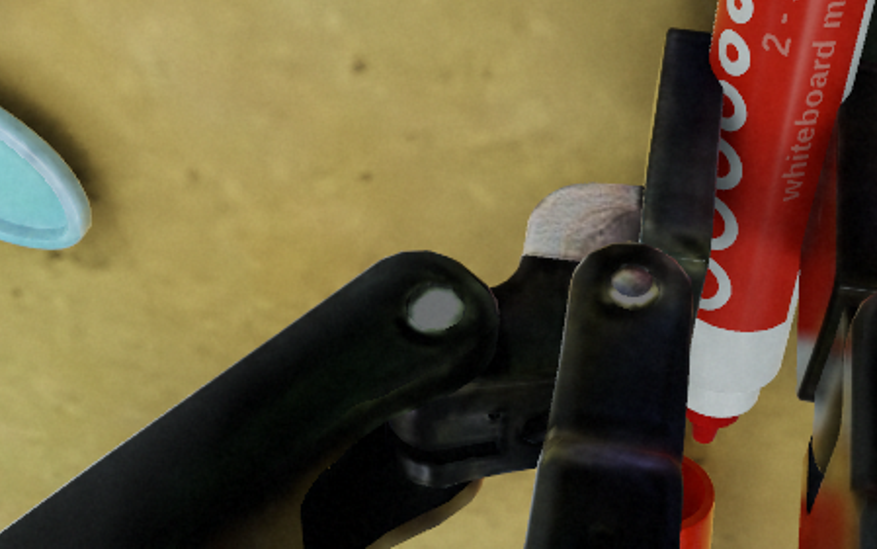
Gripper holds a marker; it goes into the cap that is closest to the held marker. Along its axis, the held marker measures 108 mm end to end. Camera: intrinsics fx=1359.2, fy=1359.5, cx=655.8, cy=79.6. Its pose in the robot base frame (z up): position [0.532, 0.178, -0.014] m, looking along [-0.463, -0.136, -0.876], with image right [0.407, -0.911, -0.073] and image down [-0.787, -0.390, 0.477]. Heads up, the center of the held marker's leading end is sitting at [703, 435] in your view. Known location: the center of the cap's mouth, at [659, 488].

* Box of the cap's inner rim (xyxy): [614, 455, 704, 524]
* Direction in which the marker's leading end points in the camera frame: [-0.13, 0.85, 0.51]
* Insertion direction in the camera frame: [-0.07, 0.87, 0.48]
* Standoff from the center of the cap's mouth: 13.5 mm
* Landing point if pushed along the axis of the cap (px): [695, 504]
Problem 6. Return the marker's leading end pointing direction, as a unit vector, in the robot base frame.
[-0.96, -0.28, -0.04]
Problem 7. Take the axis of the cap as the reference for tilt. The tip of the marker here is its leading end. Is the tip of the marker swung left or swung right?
It's swung left.
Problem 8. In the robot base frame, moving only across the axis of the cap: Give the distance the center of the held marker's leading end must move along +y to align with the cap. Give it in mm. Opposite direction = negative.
5.1
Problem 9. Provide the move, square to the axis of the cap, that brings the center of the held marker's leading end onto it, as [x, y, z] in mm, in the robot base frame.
[-1.8, 5.1, -2.2]
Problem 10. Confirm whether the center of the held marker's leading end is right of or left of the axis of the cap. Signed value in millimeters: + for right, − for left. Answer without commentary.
5.4
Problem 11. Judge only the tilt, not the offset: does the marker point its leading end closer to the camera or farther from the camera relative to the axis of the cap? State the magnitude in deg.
Farther, 2 degrees
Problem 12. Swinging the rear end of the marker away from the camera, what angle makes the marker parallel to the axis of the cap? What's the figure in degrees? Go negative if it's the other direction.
2
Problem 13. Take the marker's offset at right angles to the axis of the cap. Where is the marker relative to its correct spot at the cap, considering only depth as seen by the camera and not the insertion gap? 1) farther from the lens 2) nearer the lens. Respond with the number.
2
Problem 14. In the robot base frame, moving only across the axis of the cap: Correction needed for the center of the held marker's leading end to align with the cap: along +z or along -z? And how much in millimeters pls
-z, 2.2 mm
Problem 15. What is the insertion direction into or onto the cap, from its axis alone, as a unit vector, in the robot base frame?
[-0.94, -0.34, 0.00]
